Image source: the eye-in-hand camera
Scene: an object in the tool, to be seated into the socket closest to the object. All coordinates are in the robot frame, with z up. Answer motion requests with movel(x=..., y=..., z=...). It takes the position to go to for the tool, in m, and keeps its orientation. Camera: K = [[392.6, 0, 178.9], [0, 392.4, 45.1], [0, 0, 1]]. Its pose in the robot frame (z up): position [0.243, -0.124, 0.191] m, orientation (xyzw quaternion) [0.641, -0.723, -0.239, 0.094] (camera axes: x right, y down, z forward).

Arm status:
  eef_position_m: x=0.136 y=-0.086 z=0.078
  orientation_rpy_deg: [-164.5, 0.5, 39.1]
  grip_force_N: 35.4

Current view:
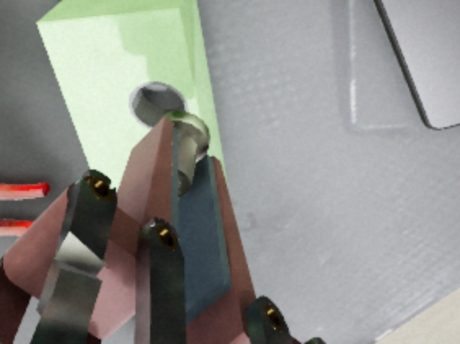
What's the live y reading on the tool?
-0.086 m
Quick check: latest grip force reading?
35.4 N
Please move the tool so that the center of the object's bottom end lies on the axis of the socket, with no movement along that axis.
movel(x=0.135, y=-0.071, z=0.078)
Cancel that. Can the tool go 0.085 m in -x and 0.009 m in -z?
movel(x=0.051, y=-0.086, z=0.069)
